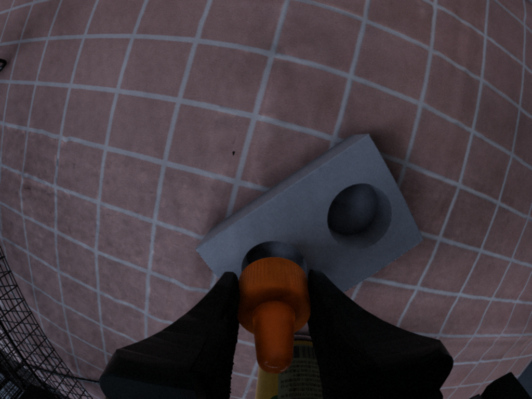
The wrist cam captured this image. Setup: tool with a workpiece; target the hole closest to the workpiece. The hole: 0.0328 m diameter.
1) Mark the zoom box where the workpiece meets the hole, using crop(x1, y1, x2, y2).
crop(160, 189, 370, 399)
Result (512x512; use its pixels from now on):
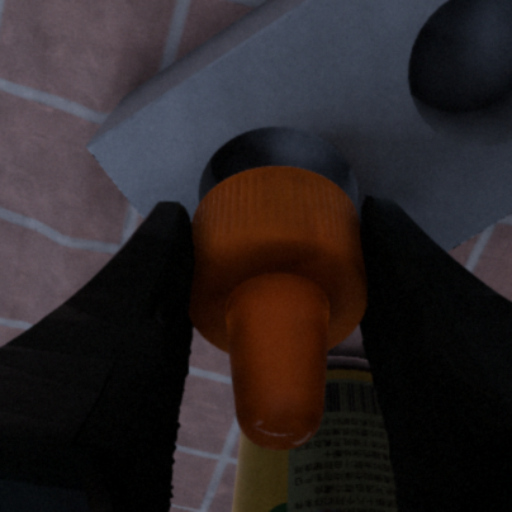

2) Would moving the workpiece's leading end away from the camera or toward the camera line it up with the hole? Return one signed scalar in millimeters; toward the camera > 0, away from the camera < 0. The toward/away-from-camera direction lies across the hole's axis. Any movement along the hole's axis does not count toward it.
-0.2

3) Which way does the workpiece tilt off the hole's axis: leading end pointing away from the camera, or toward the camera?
Toward

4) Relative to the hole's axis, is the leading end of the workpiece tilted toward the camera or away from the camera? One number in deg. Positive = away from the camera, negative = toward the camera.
-7.4

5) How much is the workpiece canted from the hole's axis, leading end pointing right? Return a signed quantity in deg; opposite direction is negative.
-3.7

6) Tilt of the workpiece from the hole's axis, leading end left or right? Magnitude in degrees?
Left, 3.7 deg
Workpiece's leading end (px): (275, 234)
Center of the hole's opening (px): (277, 200)
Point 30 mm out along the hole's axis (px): (272, 284)
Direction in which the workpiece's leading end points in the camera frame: [0.00, -0.34, 0.94]
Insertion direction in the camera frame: [0.06, -0.22, 0.97]
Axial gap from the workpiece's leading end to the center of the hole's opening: 14.0 mm
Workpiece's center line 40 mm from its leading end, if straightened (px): (265, 384)
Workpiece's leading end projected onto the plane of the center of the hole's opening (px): (277, 199)
